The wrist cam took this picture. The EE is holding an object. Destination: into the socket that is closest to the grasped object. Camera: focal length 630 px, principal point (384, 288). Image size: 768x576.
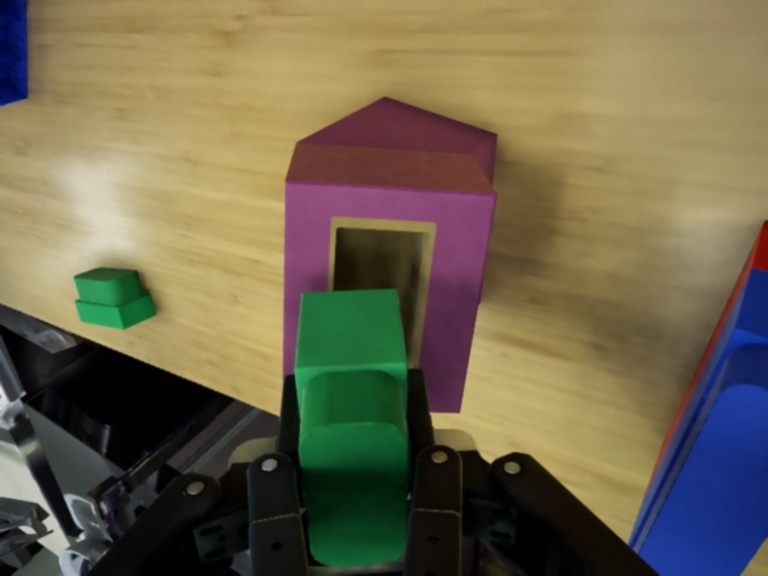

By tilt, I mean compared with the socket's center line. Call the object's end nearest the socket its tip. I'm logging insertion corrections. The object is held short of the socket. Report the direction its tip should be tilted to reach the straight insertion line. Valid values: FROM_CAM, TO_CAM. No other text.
FROM_CAM

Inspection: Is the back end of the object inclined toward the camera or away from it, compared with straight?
The back end is inclined 6° away from the camera.

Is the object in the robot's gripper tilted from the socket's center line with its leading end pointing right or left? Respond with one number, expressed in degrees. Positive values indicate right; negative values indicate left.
0

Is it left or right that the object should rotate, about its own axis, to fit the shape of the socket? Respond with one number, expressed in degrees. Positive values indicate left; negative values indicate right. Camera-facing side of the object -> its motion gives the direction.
-6

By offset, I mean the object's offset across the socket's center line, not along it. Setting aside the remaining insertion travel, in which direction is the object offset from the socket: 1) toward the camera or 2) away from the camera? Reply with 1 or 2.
2

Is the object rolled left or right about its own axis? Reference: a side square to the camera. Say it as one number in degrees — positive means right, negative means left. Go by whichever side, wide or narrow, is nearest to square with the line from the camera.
-1

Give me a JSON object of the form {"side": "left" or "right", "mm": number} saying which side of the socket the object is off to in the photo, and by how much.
{"side": "left", "mm": 9.2}
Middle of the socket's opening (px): (376, 311)
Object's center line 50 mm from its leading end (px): (355, 478)
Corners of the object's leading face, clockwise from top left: (301, 292), (397, 288), (397, 426), (314, 430)
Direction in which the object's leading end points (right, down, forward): [-0.06, -0.55, 0.83]
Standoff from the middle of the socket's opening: 14.5 mm
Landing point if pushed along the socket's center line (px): (352, 343)
